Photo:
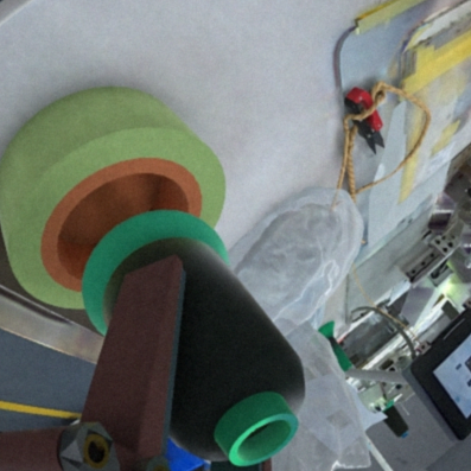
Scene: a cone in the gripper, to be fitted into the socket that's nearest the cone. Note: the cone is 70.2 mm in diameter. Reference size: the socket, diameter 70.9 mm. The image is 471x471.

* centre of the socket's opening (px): (125, 233)
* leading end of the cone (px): (157, 283)
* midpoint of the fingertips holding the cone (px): (203, 316)
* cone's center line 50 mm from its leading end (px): (198, 352)
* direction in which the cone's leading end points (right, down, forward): [-0.38, -0.46, 0.80]
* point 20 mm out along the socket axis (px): (142, 262)
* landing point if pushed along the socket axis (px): (130, 237)

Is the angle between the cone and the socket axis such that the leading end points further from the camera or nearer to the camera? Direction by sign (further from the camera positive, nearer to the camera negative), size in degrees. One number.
24

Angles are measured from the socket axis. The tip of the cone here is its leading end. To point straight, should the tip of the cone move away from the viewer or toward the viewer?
toward

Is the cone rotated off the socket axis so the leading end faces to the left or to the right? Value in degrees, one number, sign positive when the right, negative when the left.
0

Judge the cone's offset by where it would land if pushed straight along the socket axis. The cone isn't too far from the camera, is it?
Yes, it is.

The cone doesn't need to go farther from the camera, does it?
No, it doesn't.
